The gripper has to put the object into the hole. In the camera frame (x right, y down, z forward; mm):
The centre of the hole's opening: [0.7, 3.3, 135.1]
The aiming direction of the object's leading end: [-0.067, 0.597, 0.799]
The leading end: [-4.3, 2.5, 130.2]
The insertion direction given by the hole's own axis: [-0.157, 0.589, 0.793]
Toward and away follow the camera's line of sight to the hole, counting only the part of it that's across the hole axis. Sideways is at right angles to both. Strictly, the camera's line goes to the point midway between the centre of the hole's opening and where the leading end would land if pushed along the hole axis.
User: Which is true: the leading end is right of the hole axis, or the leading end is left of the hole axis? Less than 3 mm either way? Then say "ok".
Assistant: Left
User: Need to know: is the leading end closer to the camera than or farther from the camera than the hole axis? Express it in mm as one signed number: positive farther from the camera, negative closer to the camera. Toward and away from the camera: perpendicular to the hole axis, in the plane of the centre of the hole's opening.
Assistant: -3
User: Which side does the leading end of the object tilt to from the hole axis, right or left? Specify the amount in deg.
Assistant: 5° right
